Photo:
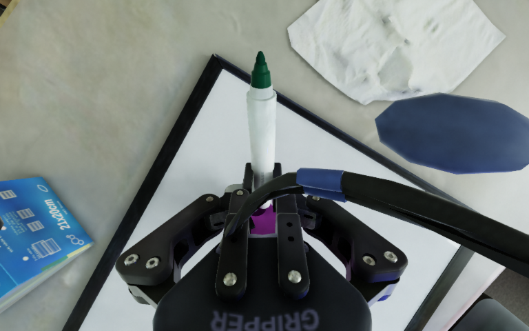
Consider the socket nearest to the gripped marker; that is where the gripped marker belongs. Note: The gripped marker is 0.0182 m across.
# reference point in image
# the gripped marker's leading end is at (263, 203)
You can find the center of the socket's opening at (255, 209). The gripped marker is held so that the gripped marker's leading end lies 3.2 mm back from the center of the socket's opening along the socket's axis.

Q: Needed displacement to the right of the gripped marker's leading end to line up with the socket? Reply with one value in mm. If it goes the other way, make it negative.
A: -7
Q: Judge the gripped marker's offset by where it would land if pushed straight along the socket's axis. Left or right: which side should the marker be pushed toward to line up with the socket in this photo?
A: left
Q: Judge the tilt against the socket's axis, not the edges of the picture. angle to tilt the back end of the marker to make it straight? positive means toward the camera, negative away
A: -16°
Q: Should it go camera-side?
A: Yes.
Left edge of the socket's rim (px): (245, 209)
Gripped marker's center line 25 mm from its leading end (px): (263, 187)
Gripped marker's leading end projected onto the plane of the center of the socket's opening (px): (263, 205)
